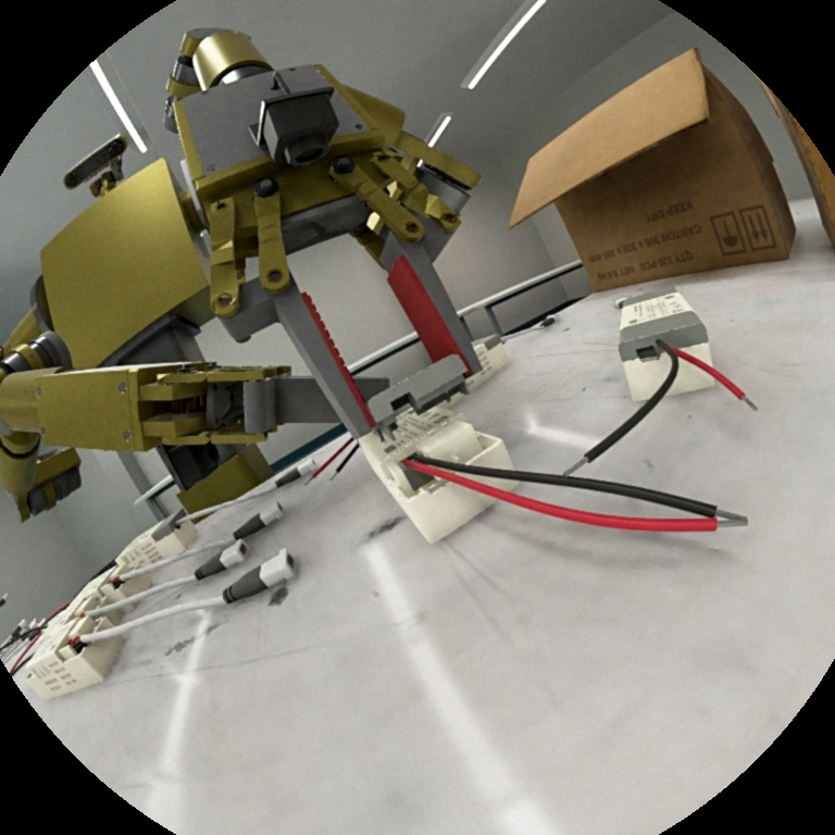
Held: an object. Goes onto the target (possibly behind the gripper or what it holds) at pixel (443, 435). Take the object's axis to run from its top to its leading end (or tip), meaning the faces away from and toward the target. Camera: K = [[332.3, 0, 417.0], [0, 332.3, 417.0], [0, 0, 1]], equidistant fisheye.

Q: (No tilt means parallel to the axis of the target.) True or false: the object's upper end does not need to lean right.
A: false

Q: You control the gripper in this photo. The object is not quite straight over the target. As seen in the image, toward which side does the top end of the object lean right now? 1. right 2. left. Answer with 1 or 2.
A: 2

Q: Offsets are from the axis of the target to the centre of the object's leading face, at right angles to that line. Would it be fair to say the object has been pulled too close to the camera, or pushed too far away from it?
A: pushed

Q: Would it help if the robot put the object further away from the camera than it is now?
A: No

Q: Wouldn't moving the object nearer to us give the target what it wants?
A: Yes

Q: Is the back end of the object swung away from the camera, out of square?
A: Yes

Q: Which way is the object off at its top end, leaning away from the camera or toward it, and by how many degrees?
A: Away from the camera, 10°

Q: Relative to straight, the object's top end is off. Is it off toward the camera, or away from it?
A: away

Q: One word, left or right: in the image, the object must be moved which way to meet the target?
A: right

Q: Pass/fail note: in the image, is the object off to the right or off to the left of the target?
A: Off to the left
